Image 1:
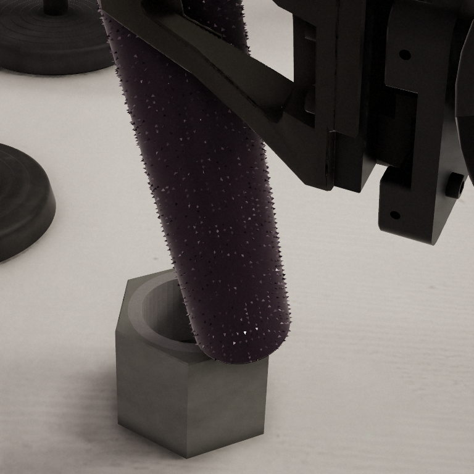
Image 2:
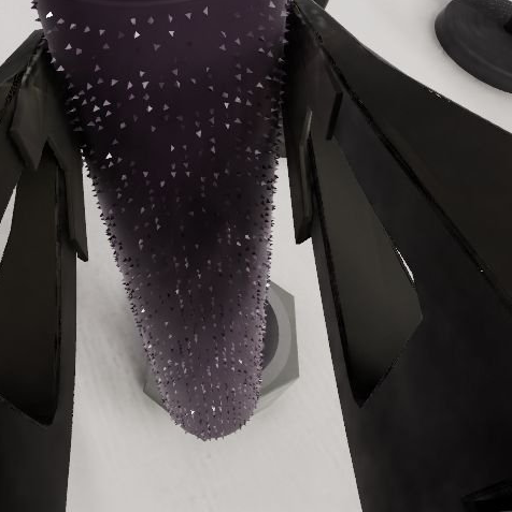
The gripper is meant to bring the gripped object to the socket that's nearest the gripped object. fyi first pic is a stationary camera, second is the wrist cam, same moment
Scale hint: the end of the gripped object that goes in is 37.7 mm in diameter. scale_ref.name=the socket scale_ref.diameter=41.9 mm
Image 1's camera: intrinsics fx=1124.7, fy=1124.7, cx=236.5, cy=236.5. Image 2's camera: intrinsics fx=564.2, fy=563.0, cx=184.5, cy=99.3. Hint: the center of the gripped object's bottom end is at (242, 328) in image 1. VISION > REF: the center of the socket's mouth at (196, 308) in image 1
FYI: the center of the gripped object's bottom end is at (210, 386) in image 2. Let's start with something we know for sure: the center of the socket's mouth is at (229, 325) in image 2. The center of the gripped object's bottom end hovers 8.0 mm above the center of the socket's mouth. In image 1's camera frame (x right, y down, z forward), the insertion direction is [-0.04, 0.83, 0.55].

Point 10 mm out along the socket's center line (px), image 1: (196, 287)
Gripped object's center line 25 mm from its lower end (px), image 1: (231, 280)
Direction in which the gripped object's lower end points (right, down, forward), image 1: [0.15, 0.72, 0.68]
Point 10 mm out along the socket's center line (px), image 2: (235, 316)
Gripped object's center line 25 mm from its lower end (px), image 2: (207, 358)
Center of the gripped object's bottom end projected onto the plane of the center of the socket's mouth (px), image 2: (206, 392)
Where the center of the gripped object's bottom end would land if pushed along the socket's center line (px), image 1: (241, 345)

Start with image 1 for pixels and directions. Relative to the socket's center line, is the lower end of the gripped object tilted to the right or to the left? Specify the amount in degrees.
Right, 11°

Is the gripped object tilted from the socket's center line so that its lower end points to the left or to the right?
Right

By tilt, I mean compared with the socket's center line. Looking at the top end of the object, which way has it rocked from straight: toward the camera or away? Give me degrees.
Toward the camera, 10°

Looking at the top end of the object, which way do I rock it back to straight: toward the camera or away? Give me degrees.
Away from the camera, 10°

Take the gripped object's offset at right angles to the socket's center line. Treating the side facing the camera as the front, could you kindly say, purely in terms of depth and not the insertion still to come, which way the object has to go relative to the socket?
Toward the back

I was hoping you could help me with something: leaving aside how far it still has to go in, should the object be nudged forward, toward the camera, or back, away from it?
back
